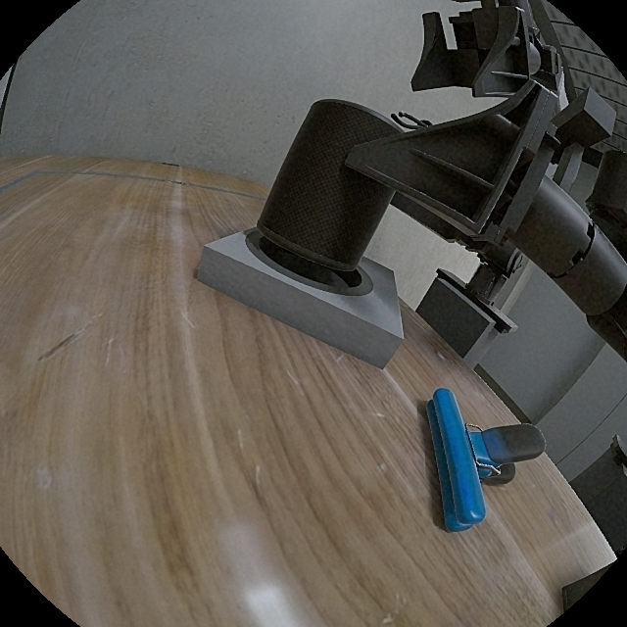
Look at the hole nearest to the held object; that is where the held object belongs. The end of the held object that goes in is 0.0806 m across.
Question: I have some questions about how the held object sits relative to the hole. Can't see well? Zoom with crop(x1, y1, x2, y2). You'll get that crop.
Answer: crop(120, 20, 420, 320)
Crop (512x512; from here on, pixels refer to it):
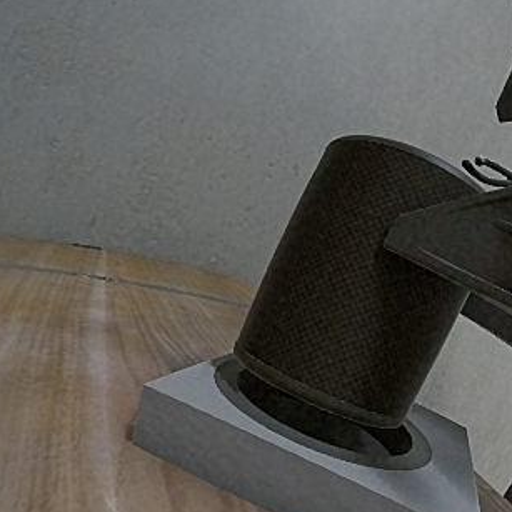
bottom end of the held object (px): (317, 387)
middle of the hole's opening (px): (327, 405)
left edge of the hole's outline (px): (240, 371)
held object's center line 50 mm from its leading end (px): (366, 283)
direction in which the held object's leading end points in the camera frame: [-0.41, 0.83, 0.38]
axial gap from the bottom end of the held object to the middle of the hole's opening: 5 mm
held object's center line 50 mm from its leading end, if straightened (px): (361, 281)
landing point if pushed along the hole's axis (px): (313, 397)
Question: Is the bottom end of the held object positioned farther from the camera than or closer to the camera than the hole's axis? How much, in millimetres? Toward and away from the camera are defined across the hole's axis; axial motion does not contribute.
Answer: Unclear from this view: somewhere between 0 mm and 10 mm farther. I'd look again from closer, or from another side.
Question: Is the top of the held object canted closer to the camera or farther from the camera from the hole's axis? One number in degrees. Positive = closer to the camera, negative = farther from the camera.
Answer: -6
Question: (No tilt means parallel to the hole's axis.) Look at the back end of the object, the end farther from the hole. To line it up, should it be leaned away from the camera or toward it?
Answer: Toward it
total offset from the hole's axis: 7 mm
